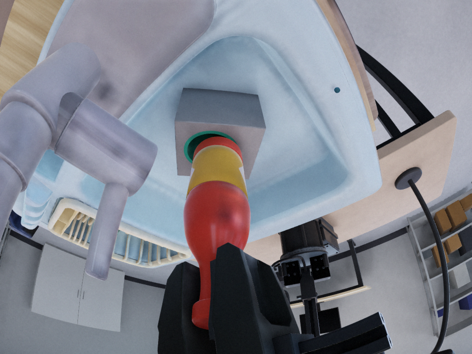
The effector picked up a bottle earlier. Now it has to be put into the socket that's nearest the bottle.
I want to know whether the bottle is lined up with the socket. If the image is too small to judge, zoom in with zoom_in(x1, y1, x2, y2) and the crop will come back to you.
zoom_in(130, 80, 350, 300)
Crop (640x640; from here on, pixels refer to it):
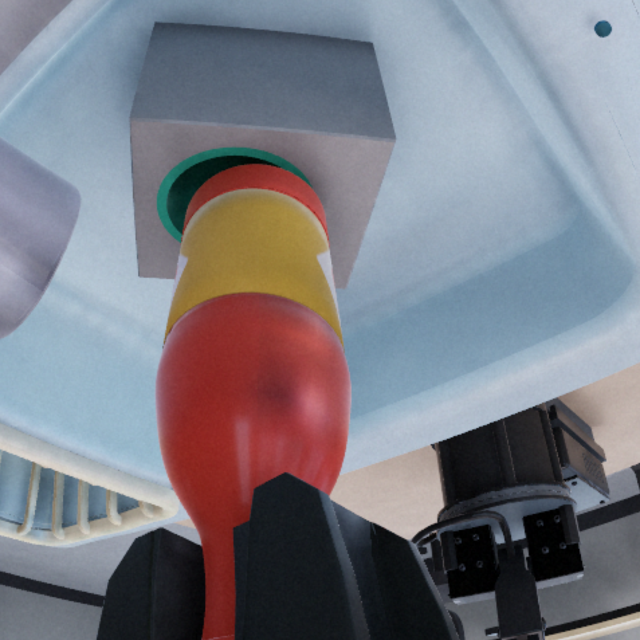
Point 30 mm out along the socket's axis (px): (233, 309)
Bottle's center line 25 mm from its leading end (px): (254, 287)
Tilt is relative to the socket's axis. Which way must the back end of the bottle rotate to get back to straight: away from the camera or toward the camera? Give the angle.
Away from the camera, 15.5°
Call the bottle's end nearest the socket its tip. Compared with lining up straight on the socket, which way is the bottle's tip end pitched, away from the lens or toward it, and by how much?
Away from the lens, 15.5°
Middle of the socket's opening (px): (236, 208)
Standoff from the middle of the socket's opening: 0.005 m
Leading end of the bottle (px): (255, 224)
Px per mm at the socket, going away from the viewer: 2.9
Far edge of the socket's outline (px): (236, 253)
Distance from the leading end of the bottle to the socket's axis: 0.005 m
